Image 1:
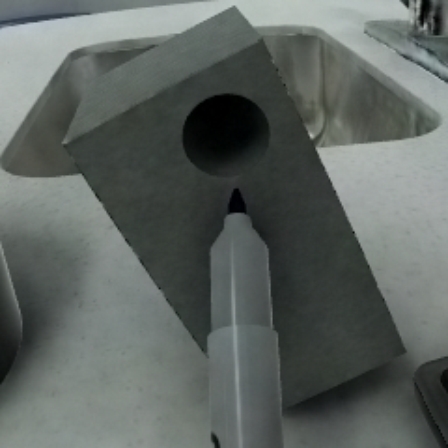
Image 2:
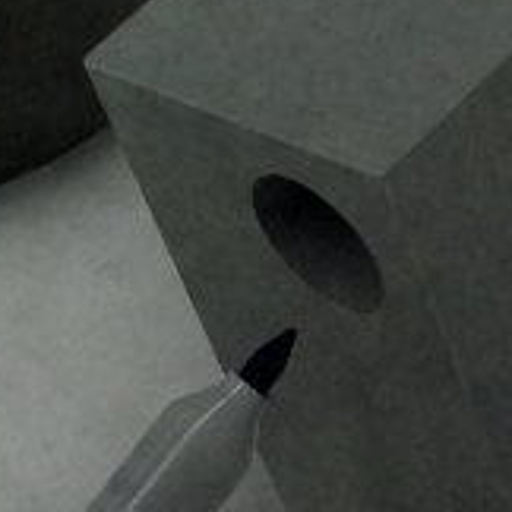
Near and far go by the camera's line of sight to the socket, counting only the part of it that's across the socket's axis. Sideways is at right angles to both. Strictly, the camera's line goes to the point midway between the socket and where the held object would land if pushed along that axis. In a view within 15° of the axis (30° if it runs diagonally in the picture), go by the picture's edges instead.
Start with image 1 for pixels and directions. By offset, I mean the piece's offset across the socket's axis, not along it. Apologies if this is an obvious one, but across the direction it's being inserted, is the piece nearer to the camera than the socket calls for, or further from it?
further

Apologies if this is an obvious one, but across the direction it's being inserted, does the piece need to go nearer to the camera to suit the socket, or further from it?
nearer

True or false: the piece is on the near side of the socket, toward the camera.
False

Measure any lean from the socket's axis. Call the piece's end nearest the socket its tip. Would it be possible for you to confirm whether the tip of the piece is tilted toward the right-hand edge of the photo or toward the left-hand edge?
It is tilted toward the right-hand edge.

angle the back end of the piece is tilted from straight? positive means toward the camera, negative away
-31°

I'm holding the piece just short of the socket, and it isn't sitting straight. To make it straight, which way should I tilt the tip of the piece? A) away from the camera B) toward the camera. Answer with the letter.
A
